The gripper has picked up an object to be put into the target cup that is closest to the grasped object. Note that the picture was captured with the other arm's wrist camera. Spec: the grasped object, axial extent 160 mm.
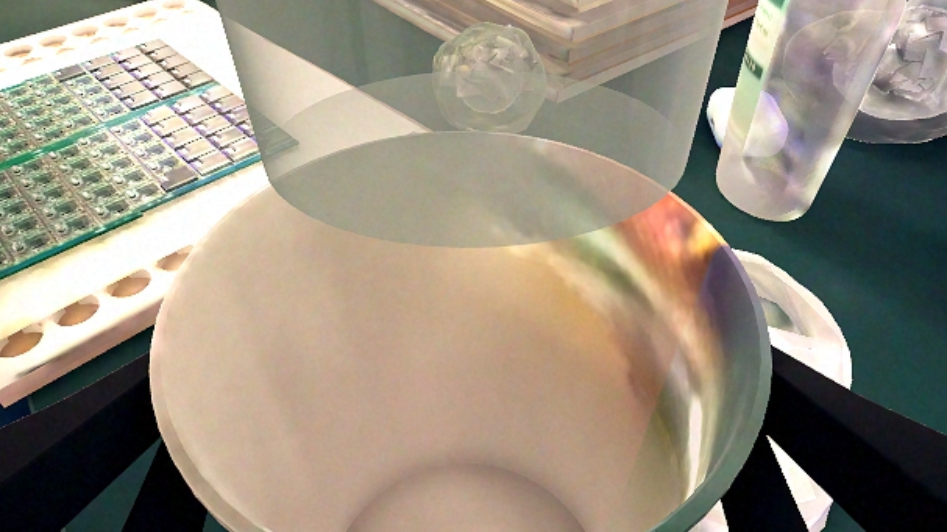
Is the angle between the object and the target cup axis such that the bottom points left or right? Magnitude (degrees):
Right, 1 deg
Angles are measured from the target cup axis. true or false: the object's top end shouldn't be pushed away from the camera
true
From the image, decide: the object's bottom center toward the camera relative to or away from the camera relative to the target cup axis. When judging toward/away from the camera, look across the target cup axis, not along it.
Away
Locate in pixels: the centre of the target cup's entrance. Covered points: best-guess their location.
(463, 290)
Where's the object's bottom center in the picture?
(475, 136)
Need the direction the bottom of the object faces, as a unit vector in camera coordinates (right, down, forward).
[0.01, 0.84, 0.55]
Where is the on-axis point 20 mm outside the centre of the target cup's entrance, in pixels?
(461, 180)
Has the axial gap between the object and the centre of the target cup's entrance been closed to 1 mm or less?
No
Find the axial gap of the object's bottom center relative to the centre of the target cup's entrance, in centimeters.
2.46 cm
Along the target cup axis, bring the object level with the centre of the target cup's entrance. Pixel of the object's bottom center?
(475, 275)
